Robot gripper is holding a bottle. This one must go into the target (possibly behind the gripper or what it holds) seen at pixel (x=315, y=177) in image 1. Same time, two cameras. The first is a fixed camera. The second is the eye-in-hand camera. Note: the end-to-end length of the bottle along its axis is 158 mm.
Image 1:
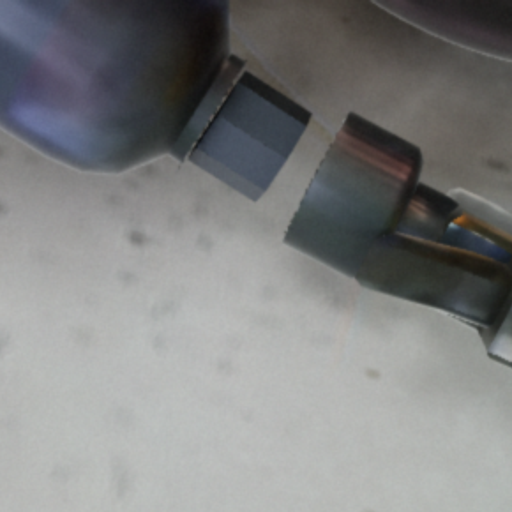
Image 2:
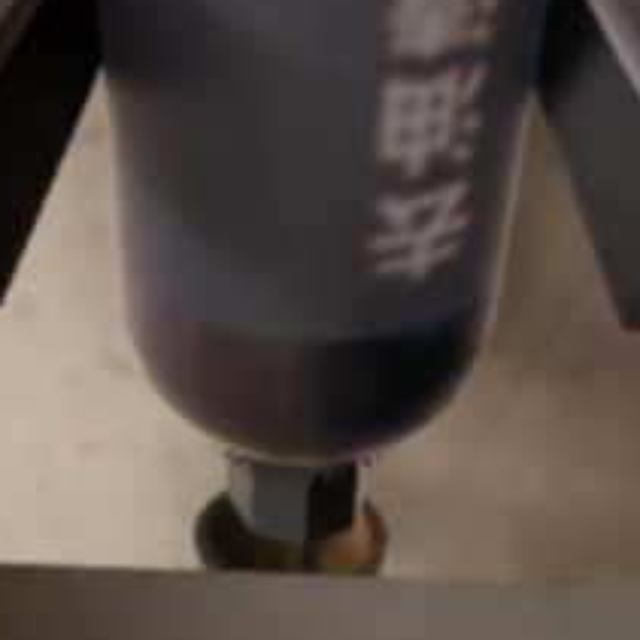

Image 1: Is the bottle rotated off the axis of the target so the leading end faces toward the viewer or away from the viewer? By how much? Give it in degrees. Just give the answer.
Away, 6.1°
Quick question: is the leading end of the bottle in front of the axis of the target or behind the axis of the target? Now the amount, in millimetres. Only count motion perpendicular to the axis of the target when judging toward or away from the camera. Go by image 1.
Behind, 0.5 mm
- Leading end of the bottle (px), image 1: [283, 158]
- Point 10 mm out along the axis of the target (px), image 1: [270, 153]
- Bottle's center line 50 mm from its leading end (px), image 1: [64, 17]
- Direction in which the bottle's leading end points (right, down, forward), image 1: [0.83, 0.53, 0.17]
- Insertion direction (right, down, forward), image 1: [0.88, 0.46, 0.07]
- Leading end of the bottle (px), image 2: [297, 493]
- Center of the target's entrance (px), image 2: [291, 532]
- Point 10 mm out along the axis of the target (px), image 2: [293, 479]
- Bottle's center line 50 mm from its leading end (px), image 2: [311, 210]
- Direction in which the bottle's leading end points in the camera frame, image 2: [-0.04, 0.82, 0.58]
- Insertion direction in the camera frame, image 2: [-0.04, 0.89, 0.46]
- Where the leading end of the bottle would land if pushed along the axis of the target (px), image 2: [295, 531]
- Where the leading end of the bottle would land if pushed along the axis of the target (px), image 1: [316, 175]
